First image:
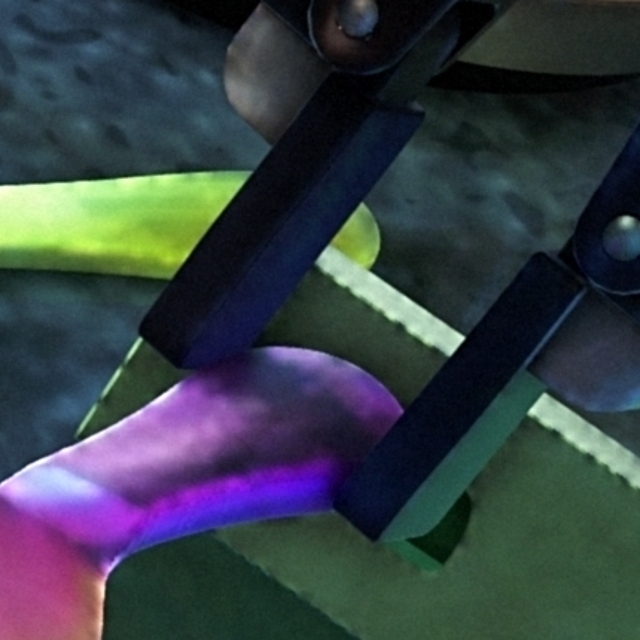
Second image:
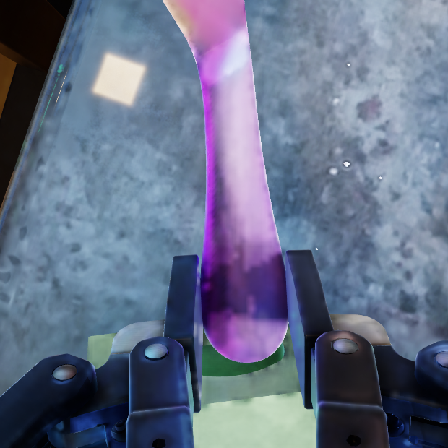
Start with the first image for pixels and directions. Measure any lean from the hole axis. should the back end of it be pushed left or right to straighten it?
right
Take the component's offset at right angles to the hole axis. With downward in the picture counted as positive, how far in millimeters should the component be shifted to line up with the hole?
+6.9 mm
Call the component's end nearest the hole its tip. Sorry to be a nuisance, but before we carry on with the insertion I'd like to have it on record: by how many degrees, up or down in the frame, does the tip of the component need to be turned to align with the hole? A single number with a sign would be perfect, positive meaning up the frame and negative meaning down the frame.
-11°
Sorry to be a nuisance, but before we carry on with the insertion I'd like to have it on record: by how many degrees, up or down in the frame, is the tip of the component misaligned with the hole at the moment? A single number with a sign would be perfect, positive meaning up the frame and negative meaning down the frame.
+11°
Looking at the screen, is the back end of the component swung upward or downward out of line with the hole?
downward
